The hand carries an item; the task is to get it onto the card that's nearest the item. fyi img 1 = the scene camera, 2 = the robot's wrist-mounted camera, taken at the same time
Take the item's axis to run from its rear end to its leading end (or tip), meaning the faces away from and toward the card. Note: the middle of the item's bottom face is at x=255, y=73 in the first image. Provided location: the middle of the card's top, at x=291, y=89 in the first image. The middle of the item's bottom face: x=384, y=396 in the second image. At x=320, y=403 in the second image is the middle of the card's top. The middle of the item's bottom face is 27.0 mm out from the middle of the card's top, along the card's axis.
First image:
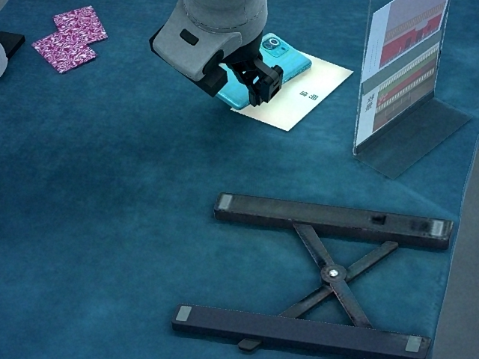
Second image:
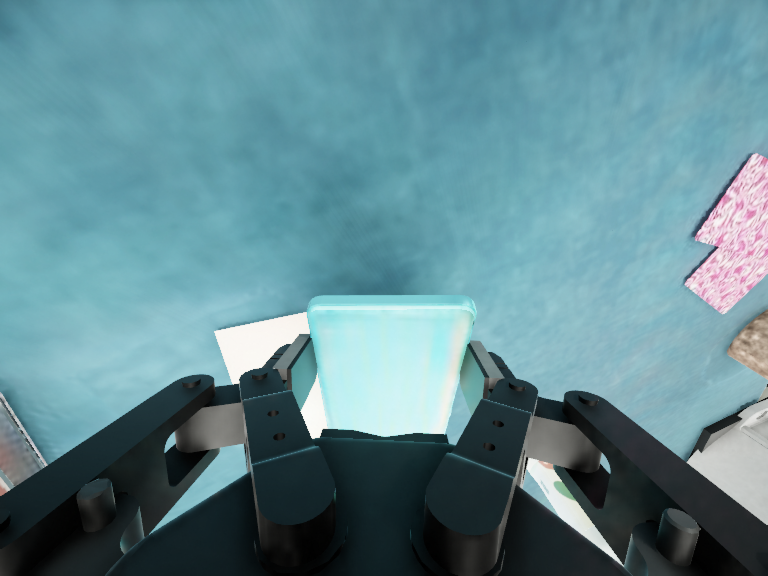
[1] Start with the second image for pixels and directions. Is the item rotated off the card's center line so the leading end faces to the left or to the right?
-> right

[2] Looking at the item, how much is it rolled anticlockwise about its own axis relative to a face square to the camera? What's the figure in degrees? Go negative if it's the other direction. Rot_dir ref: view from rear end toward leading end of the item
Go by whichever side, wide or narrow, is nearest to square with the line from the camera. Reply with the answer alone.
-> +1

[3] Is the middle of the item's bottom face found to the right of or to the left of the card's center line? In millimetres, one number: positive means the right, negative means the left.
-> +36.4

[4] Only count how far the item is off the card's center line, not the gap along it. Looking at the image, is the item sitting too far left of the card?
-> No

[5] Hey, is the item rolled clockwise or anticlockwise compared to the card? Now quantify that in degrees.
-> 1 degree clockwise

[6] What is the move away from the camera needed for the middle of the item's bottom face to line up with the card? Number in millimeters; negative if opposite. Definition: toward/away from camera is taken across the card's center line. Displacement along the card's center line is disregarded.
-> +22.1

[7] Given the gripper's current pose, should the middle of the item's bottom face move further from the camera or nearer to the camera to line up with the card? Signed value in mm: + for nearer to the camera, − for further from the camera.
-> -22.1

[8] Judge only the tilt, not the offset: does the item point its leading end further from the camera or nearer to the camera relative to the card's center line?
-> nearer

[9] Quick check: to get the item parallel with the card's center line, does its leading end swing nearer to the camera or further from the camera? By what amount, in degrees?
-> 10 degrees further
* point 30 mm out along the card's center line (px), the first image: x=290, y=70
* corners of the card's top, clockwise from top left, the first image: x=226, y=107, x=292, y=48, x=354, y=71, x=289, y=133
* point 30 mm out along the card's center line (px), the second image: x=327, y=445
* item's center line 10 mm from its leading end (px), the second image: x=383, y=414
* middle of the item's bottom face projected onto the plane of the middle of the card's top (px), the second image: x=372, y=362
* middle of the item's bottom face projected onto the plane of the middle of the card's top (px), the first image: x=257, y=91

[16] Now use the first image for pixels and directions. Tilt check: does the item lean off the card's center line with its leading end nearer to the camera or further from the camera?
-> further
